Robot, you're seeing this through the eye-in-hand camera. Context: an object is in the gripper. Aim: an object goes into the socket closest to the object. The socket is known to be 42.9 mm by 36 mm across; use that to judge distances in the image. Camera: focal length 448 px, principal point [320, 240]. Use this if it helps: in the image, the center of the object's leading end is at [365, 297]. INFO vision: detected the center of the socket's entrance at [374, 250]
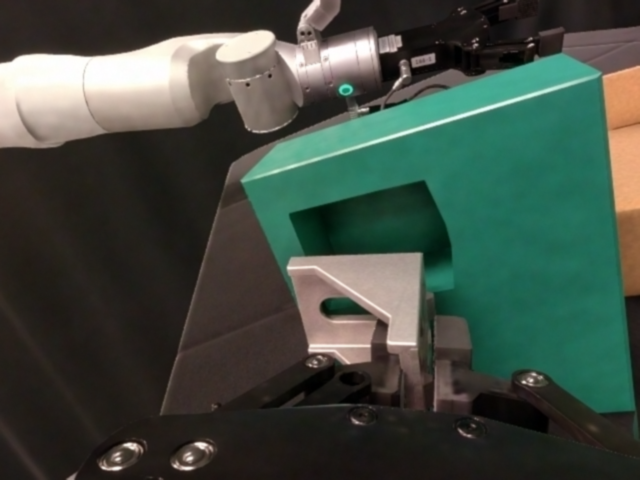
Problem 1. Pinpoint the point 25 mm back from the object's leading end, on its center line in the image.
[352, 352]

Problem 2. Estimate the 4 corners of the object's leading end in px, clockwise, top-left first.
[308, 288], [422, 285], [424, 306], [312, 308]

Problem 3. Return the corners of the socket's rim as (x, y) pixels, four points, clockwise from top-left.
[287, 213], [432, 176], [462, 287], [328, 310]

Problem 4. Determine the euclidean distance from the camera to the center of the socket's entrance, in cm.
13.3 cm

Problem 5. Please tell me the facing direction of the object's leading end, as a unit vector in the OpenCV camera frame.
[0.22, -0.48, 0.85]

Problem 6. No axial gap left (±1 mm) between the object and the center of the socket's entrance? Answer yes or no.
yes

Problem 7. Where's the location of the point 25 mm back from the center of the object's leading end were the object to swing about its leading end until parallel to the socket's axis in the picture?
[352, 352]

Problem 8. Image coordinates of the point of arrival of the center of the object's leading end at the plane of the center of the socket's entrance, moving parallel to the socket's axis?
[365, 296]

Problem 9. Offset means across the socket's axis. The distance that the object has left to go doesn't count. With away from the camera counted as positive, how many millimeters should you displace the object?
-17.1 mm

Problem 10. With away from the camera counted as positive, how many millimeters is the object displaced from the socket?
17.1 mm

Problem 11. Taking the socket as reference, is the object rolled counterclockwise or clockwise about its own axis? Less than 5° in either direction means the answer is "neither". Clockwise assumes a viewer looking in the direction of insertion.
clockwise

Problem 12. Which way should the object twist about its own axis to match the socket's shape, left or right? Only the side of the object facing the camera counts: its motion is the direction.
left

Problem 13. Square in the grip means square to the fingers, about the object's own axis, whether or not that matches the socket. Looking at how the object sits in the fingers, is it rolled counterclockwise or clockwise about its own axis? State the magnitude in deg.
counterclockwise, 5°

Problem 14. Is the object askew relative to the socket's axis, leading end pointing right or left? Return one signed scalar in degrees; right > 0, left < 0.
0
